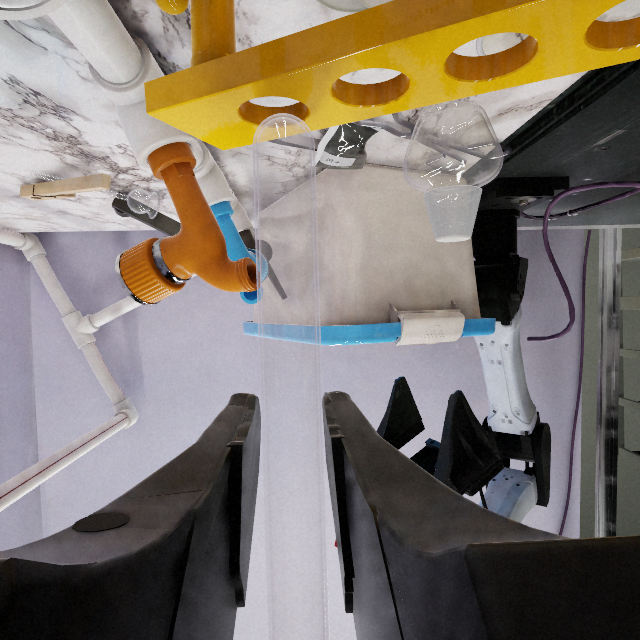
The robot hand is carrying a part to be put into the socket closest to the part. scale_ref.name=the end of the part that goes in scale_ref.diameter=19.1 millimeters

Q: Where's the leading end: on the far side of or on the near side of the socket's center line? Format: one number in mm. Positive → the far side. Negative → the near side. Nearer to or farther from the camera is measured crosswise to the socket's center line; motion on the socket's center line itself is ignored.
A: 0.0

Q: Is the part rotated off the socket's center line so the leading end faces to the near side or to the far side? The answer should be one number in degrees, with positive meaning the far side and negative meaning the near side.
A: 0.7

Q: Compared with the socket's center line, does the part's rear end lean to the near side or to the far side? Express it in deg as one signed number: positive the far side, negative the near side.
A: -0.7

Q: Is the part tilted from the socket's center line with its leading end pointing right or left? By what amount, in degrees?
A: 0.1 degrees left
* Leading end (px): (282, 116)
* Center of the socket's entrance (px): (274, 113)
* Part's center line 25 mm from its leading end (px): (285, 195)
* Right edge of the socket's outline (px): (309, 113)
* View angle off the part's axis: 66.4 degrees
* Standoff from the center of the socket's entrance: 0.9 mm
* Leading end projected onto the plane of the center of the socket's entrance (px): (282, 113)
